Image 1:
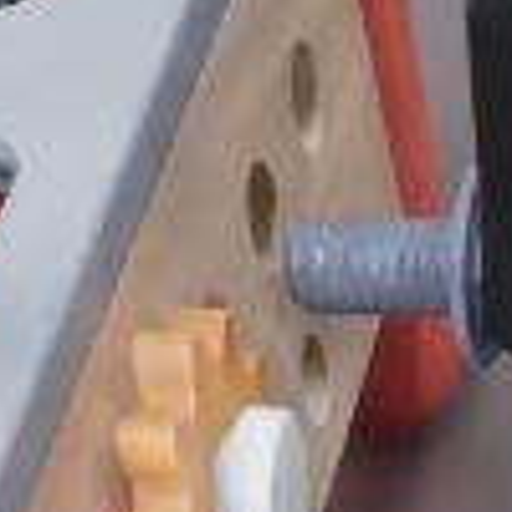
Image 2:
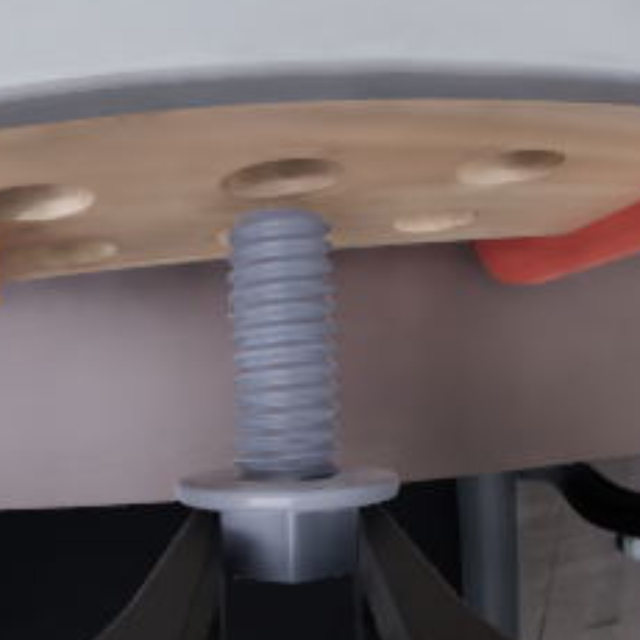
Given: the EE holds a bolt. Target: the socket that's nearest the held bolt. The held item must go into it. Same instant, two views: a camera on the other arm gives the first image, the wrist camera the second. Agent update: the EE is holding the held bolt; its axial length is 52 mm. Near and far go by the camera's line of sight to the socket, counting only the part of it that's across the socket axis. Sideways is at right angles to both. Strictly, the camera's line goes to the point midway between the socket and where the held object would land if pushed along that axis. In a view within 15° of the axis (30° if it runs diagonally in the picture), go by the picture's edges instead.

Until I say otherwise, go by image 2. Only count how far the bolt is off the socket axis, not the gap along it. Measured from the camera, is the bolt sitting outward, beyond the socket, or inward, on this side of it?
Outward
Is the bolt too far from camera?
Yes
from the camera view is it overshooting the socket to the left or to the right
to the left
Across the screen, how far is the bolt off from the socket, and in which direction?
0.7 mm to the left
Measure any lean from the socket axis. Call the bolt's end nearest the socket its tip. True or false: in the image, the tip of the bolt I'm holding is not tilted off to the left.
True
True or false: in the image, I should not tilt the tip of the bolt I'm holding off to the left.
False
